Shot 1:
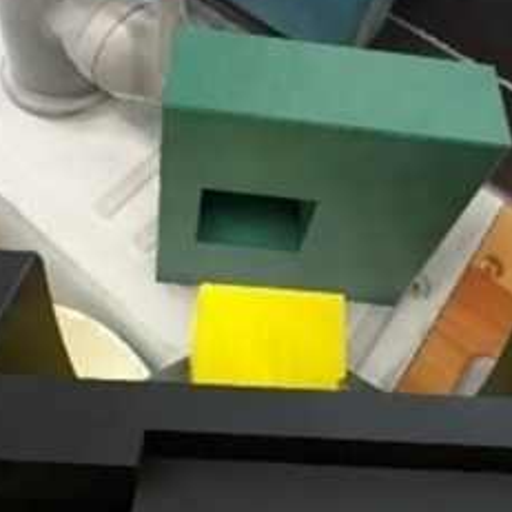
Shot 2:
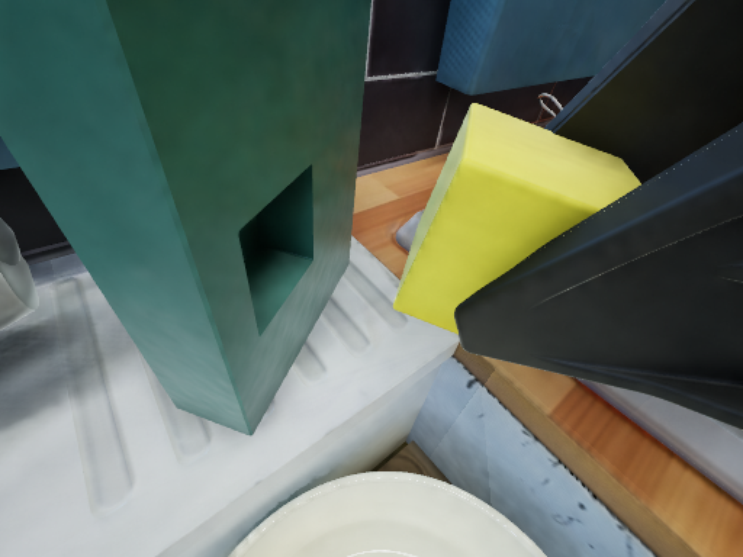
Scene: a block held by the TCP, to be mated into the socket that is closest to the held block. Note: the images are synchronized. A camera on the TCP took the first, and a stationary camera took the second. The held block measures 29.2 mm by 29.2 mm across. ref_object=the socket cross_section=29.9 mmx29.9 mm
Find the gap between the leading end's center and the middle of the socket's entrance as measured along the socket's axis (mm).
29.7 mm

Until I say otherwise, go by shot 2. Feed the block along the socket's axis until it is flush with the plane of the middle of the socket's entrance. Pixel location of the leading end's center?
[282, 166]

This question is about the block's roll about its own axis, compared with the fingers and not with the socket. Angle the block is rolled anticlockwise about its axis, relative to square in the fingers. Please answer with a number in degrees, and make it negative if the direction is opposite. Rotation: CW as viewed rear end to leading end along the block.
-7

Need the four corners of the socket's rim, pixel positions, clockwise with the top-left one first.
[237, 231], [312, 163], [313, 260], [259, 337]

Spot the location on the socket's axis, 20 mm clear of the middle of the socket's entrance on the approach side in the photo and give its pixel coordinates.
[367, 273]

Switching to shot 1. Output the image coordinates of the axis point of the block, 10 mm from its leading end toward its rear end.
[260, 355]

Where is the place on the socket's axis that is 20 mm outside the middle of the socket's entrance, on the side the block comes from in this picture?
[248, 296]

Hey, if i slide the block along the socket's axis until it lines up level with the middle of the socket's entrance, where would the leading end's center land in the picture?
[269, 185]

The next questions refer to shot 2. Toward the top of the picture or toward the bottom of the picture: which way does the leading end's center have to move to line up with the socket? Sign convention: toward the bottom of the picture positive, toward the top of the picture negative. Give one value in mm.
16.8

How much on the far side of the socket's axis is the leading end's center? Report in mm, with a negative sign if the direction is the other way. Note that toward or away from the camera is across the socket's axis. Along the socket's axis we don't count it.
-10.6

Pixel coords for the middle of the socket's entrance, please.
[286, 250]

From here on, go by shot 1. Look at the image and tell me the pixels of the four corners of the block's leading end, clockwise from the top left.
[200, 282], [344, 294], [314, 324], [192, 315]

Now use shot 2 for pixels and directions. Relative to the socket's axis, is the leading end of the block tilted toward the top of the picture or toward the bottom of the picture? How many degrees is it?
Up, 6 degrees

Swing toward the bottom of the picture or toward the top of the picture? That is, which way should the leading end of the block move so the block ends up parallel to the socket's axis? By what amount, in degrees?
Down, 6 degrees

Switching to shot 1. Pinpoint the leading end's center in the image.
[263, 305]

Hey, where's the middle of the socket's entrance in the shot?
[253, 222]

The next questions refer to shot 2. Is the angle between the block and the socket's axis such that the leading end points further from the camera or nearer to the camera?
Nearer

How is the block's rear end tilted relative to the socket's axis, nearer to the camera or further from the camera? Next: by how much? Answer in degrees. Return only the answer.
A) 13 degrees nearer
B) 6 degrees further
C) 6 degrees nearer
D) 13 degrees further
B

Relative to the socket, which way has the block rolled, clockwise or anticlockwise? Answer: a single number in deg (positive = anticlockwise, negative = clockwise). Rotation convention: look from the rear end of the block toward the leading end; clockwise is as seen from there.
-1

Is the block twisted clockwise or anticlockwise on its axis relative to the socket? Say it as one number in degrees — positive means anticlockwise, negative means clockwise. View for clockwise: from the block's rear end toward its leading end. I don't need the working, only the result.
-1

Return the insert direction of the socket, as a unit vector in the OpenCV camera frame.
[-0.95, -0.28, 0.14]

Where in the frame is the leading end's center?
[432, 204]
